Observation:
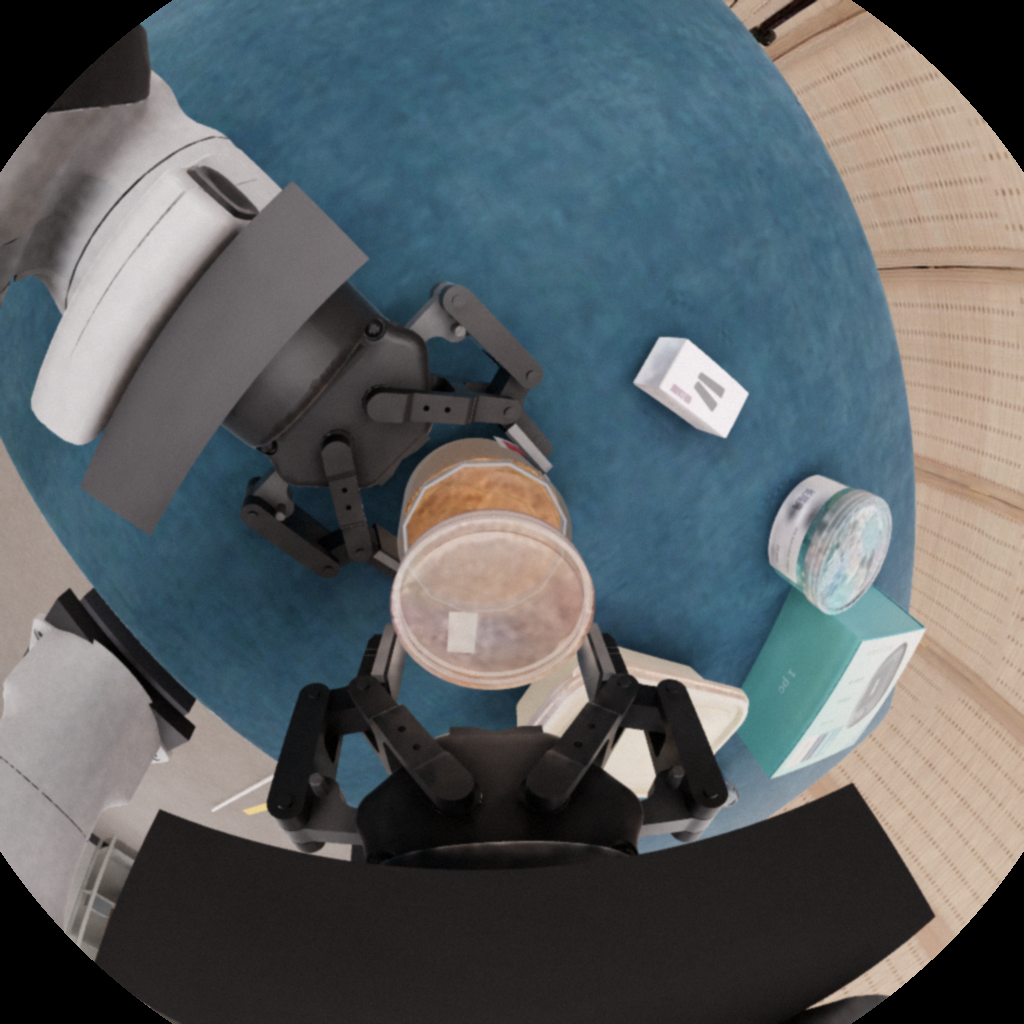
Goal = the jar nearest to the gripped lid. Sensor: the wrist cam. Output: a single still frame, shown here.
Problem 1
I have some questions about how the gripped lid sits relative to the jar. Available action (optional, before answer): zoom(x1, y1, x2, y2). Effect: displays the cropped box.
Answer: zoom(360, 420, 680, 740)
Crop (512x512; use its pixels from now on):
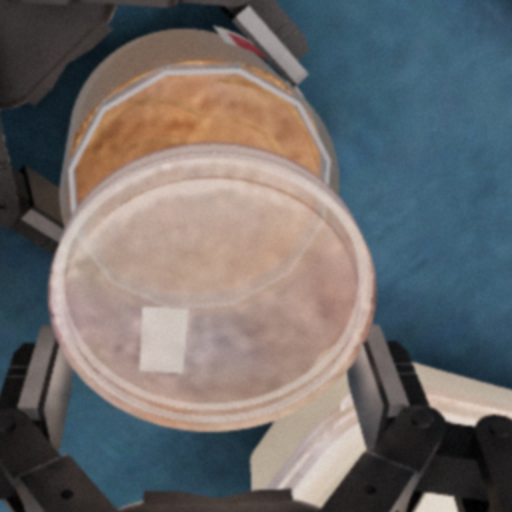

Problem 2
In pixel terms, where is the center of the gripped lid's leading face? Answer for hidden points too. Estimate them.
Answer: [211, 290]

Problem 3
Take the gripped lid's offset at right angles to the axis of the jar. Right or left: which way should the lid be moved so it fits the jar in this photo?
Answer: right

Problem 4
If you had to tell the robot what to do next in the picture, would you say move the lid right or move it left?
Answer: I'd say move it right.

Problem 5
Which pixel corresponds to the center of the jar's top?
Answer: [202, 197]

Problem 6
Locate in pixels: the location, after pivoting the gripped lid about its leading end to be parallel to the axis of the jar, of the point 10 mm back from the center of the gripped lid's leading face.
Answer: [216, 310]

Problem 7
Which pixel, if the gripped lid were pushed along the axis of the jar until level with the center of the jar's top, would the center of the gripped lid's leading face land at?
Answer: [201, 249]

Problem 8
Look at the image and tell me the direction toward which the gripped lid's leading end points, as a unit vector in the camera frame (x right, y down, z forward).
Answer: [-0.06, -0.35, 0.93]

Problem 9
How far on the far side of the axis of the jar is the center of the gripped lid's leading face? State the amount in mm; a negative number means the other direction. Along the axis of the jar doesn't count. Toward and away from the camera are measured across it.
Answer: 17

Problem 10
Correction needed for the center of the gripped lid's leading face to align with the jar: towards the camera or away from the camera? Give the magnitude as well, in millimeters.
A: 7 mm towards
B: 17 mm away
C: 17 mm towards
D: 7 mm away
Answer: C

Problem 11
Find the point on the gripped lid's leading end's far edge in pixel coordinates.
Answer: [243, 404]

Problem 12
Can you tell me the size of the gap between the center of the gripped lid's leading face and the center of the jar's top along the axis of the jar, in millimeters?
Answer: 24 mm
